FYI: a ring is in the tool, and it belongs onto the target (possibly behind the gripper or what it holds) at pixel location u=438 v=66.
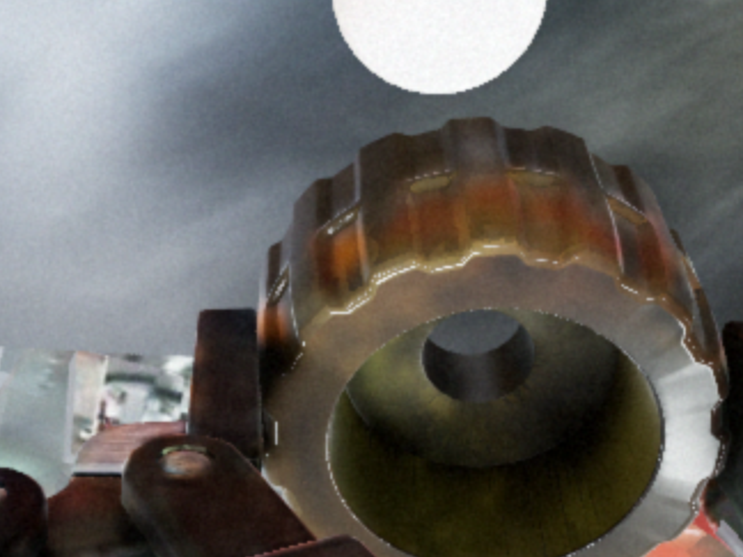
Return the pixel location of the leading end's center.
(470, 307)
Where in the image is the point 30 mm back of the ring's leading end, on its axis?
(491, 438)
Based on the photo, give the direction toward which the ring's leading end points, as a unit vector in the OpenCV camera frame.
[0.05, -0.46, 0.89]
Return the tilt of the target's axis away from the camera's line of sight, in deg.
49°
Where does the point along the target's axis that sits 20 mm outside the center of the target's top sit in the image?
(437, 162)
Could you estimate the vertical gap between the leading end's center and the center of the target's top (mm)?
47 mm
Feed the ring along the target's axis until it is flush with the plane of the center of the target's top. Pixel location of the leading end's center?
(468, 64)
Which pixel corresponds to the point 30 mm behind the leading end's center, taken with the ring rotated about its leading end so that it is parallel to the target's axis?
(471, 505)
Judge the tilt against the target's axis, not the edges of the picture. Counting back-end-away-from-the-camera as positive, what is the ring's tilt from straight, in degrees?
-27 degrees
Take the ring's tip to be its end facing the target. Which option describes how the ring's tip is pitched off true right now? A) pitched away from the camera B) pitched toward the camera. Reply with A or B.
A
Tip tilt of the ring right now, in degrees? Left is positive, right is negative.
+5°
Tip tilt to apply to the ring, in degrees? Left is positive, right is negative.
-5°
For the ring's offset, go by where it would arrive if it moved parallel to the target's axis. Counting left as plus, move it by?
5 mm
